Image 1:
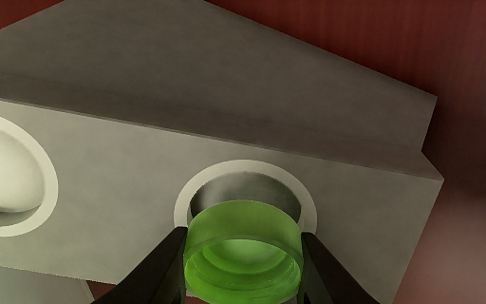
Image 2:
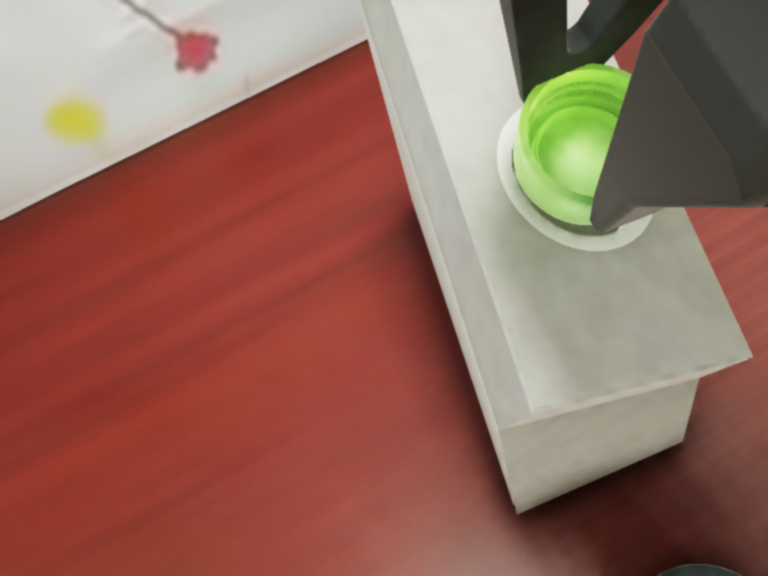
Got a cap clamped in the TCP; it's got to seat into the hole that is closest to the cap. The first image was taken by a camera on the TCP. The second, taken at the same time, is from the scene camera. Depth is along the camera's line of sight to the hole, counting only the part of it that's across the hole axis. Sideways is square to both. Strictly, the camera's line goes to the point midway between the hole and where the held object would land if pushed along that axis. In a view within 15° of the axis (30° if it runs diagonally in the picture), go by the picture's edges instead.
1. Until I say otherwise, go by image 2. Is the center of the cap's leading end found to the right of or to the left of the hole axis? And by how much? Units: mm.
Left, 0.9 mm

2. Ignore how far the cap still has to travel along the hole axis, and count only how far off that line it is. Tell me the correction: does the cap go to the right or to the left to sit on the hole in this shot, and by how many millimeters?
To the right, 0.9 millimeters

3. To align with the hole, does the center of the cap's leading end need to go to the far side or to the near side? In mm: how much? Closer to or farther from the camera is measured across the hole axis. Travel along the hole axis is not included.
Far side, 1.4 mm

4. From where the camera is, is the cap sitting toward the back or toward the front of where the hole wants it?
front

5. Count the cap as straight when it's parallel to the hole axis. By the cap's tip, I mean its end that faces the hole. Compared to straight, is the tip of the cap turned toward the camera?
No

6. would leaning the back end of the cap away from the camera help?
yes
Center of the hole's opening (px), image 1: (245, 222)
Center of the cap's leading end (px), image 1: (244, 236)
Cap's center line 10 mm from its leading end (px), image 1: (243, 267)
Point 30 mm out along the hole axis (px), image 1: (243, 299)
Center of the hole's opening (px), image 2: (577, 171)
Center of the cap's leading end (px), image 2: (580, 161)
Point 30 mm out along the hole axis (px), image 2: (654, 83)
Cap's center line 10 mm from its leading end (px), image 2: (592, 138)
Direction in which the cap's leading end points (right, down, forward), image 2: [0.04, 0.28, 0.96]
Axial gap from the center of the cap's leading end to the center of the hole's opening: 4.4 mm
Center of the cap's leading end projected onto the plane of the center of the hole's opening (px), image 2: (571, 172)
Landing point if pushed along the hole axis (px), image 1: (244, 227)
